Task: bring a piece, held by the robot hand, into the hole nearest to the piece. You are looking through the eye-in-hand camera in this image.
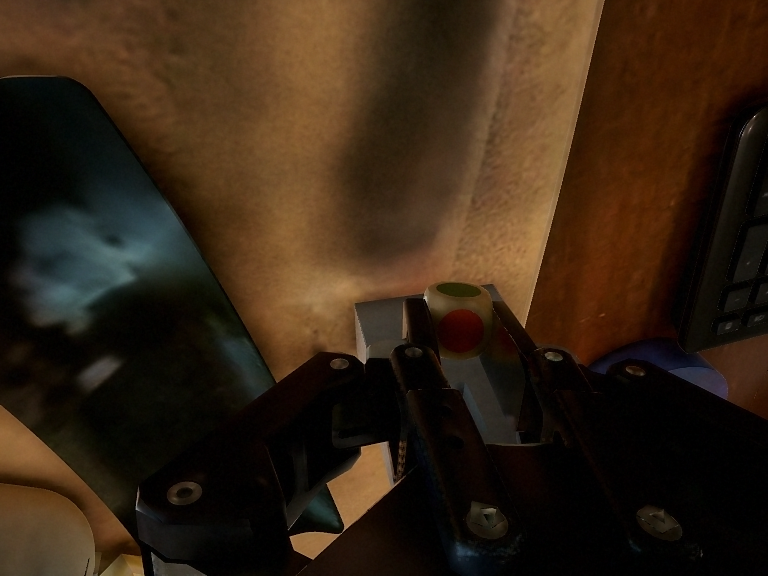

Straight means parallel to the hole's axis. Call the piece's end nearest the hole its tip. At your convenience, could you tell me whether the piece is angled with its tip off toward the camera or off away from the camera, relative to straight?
Toward
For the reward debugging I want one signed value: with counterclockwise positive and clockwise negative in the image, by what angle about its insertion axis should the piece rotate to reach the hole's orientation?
11°
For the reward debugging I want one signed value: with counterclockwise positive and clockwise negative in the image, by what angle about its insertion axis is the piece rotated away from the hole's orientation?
-11°
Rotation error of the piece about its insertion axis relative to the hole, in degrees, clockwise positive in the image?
+11
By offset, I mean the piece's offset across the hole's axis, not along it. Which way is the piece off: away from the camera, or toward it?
away
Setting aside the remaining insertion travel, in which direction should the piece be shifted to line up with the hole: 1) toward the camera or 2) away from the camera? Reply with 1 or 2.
1
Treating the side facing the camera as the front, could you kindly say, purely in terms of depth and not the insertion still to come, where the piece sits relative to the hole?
Behind it
